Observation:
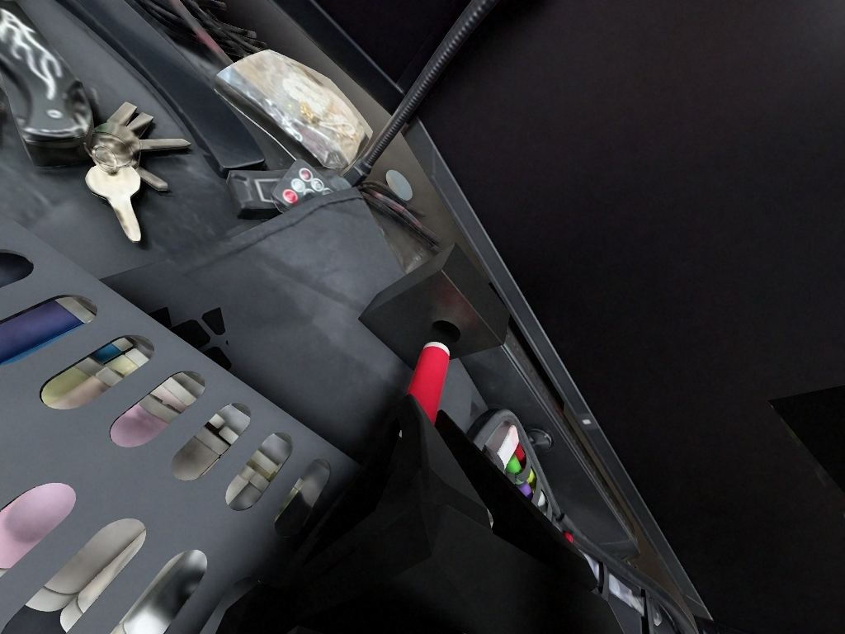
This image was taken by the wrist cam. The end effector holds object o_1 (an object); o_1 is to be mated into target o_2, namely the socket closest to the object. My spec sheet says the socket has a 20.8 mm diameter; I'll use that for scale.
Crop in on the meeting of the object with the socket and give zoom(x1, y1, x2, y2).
zoom(370, 310, 500, 440)
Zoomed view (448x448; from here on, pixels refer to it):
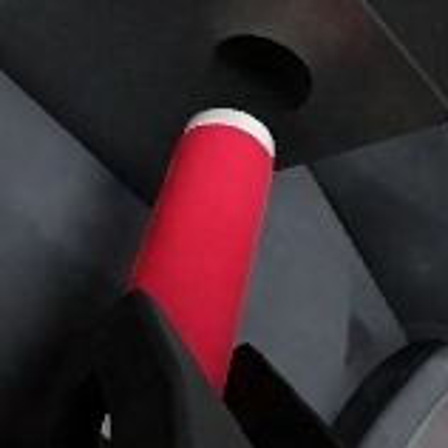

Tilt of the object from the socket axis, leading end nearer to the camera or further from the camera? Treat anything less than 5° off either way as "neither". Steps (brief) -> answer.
If it were straight, the object would be seen about 53° from end-on
It's seen about 45° from end-on
Its tail end leans 53 - 45 = 8° nearer to the camera, so its leading end points further from the camera
Answer: further

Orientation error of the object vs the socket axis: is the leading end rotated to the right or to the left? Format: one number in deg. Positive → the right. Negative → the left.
-5

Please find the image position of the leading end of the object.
(229, 142)

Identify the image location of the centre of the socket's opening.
(259, 75)

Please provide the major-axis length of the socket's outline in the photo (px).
108 px

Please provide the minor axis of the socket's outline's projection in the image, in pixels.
71 px

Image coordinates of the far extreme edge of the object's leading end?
(217, 171)

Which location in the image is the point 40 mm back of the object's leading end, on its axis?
(177, 322)

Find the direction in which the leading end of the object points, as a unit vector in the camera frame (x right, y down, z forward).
[0.24, -0.58, 0.78]

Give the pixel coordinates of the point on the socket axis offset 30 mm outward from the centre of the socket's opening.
(210, 195)

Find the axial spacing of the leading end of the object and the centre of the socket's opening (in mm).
16.0 mm

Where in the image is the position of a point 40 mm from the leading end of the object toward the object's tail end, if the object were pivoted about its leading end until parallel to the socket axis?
(151, 333)

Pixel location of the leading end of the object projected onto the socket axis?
(234, 136)

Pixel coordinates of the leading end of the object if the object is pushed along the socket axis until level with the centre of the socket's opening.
(254, 81)
